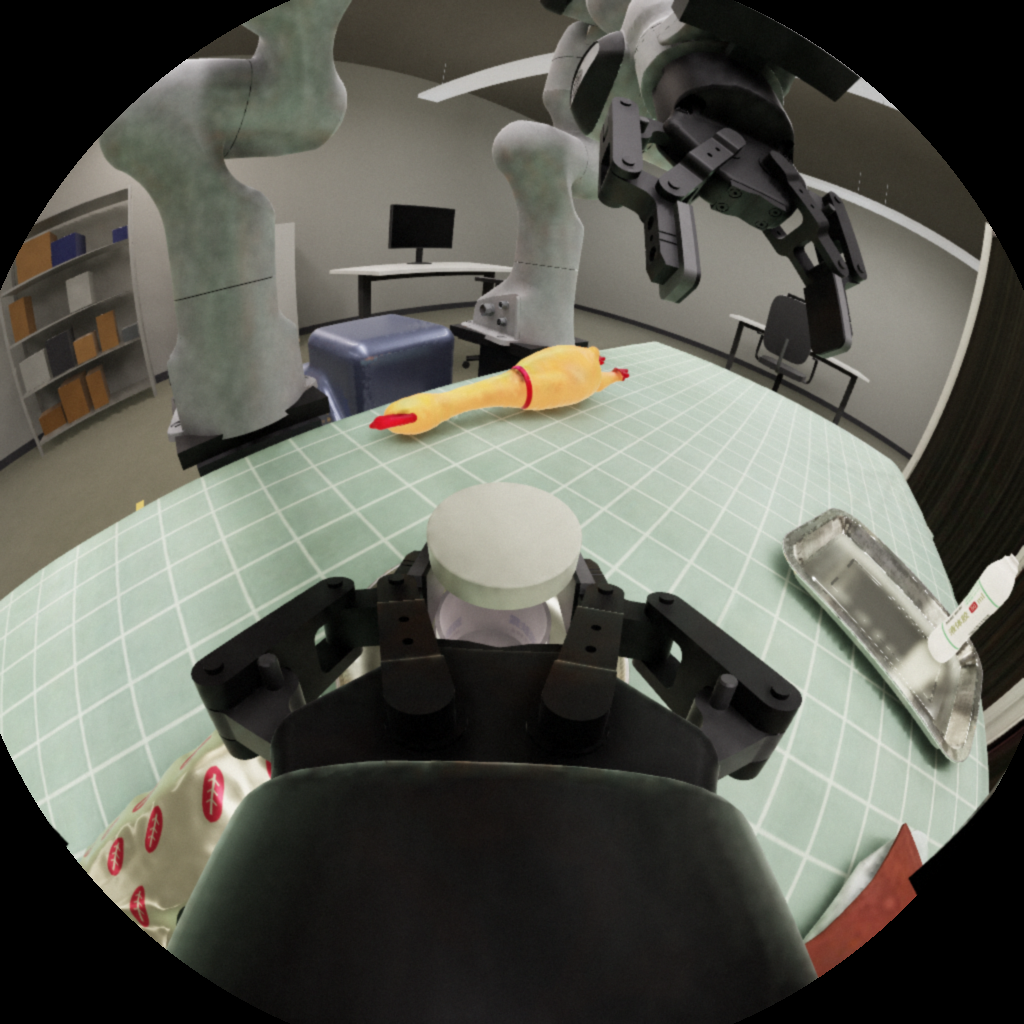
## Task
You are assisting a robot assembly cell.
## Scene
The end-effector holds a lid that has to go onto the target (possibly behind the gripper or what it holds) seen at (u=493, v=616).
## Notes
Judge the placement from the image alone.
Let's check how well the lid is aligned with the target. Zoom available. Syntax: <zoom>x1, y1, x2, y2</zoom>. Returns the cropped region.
<zoom>370, 480, 610, 720</zoom>
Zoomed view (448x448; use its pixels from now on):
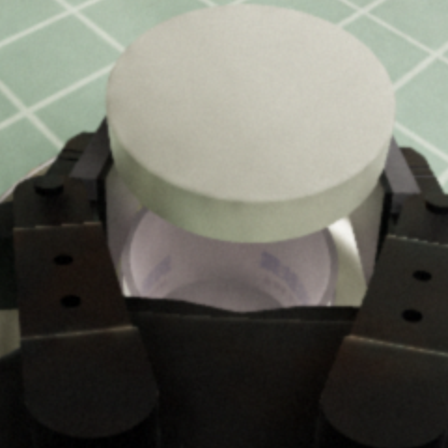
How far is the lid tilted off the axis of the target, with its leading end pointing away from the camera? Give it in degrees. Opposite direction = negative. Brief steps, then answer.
Leading end at (249, 131)
10 mm back along its center line: (251, 92)
If it were straight, that would be at (254, 92)
The difference has a component of 0.3 px nearer to the camera
At about 3.65 px/mm, that's 0.3 / 3.65 = 0.1 mm
Its top leans asin(0.1 / 10) = 1° that way, so its leading end points further from the camera
Answer: 1
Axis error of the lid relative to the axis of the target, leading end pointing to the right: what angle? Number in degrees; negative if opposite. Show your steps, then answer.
Leading end at (249, 131)
10 mm back along its center line: (251, 92)
If it were straight, that would be at (254, 92)
The difference has a component of 3.2 px to the left
At about 5.52 px/mm, that's 3.2 / 5.52 = 0.6 mm
Its top leans asin(0.6 / 10) = 3° that way, so its leading end points to the right
Answer: 3
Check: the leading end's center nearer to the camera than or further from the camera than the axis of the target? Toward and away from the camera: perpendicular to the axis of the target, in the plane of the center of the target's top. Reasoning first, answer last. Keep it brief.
Leading end at (249, 131), target at (231, 254)
Gap along the axis ≈ 26.0 mm
Pushed straight on, it lands at (238, 216)
Its miss has a component of 39.0 px further from the camera
Scale that way ≈ 3.74 px/mm
Offset = 39.0 / 3.74 = 10.4 mm
Answer: Further
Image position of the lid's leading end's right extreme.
(386, 142)
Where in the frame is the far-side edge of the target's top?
(241, 174)
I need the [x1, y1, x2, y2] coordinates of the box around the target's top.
[121, 173, 338, 350]
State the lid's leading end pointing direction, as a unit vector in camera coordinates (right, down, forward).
[-0.05, 0.77, 0.63]
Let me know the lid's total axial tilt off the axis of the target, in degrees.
3 degrees
